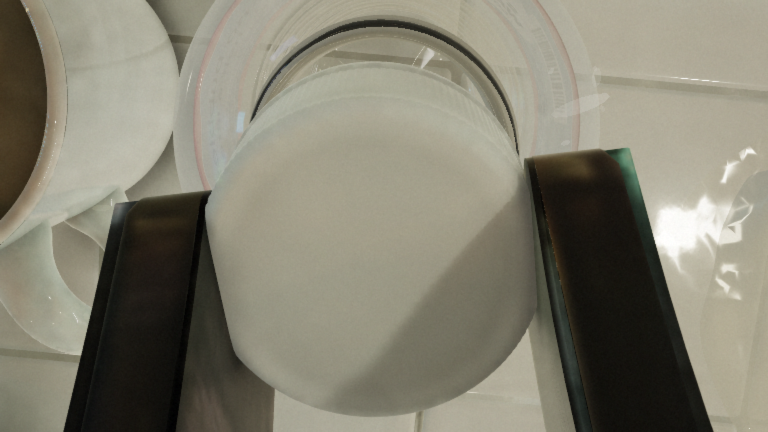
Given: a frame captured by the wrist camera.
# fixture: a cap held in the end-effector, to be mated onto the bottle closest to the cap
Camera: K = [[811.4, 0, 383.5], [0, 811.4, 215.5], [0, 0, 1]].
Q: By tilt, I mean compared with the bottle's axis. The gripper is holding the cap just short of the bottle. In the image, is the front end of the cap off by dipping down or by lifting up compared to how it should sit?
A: up
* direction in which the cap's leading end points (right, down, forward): [0.02, -0.34, 0.94]
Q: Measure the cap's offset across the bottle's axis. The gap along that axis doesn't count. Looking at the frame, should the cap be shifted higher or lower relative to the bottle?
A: Higher
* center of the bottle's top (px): x=381, y=165
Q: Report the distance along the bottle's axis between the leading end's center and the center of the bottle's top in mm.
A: Unclear from nearly end-on: probably 1 to 12 mm. A side view would settle it.
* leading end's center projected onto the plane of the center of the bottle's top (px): x=376, y=207
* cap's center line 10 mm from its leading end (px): x=372, y=257
